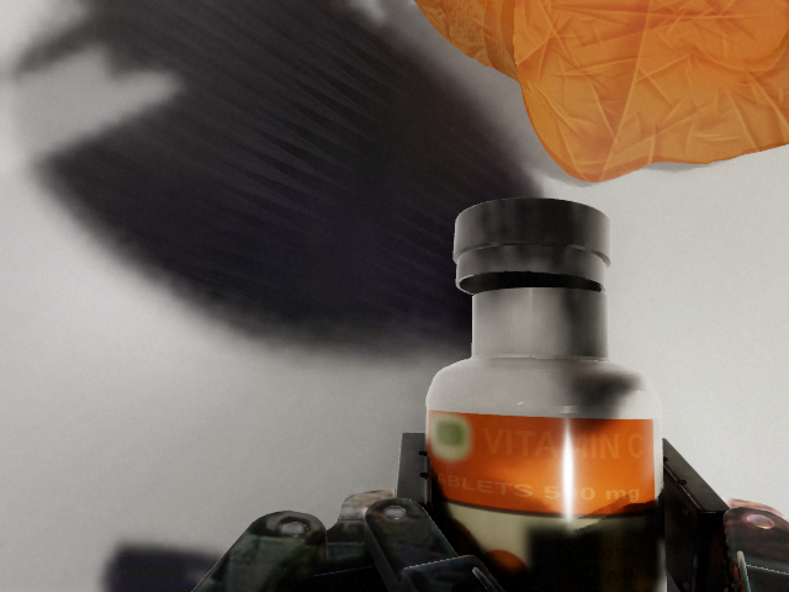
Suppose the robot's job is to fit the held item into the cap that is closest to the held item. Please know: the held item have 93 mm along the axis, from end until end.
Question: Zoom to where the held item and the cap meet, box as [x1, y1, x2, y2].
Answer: [309, 112, 789, 592]
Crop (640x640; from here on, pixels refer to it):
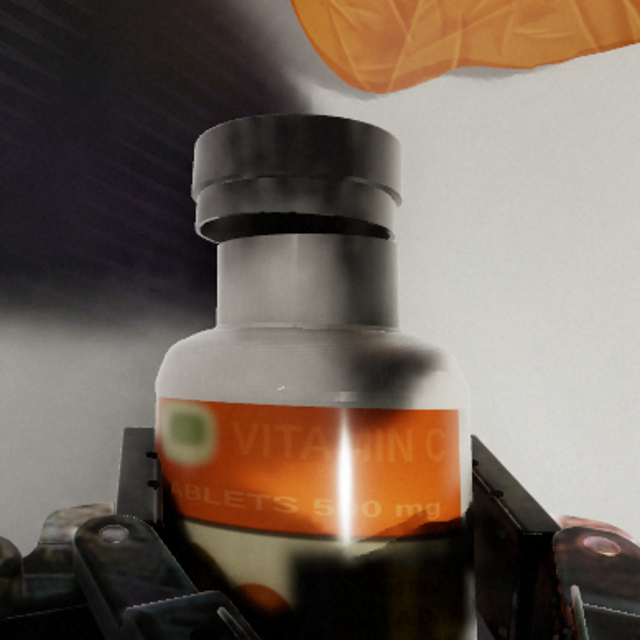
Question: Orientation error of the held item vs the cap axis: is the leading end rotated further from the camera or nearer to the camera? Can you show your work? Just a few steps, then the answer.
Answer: If it were straight, the held item would be seen about 78° from end-on
It's seen about 82° from end-on
Its rear end leans 82 - 78 = 4° further from the camera, so its leading end points nearer to the camera
=> nearer
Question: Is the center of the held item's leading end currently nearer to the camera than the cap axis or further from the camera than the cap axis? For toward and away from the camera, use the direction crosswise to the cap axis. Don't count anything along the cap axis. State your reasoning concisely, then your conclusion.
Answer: Leading end at [306, 247], cap at [292, 235]
Gap along the axis ≈ 2.9 mm
Pushed straight in, it lands at [306, 232]
Its miss has a component of 3.2 px nearer to the camera
Scale that way ≈ 1.16 px/mm
Offset = 3.2 / 1.16 = 2.8 mm
=> nearer
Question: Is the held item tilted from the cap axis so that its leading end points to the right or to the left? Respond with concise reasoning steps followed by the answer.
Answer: Leading end at [306, 247]
50 mm back along its center line: [306, 525]
If it were straight, that would be at [293, 526]
The difference has a component of 13.2 px to the right
At about 5.84 px/mm, that's 13.2 / 5.84 = 2.3 mm
Its rear end leans asin(2.3 / 50) = 3° that way, so its leading end points to the left
=> left
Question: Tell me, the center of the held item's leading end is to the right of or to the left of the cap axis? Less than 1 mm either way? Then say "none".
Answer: right
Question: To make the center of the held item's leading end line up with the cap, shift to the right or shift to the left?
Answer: left
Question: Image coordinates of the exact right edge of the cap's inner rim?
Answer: [390, 239]
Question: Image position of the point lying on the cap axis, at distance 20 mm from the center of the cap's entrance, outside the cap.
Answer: [287, 339]
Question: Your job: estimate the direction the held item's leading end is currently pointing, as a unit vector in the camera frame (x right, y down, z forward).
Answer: [0.03, -0.99, 0.14]
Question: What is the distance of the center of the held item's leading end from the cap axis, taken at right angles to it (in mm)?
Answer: 3.8 mm
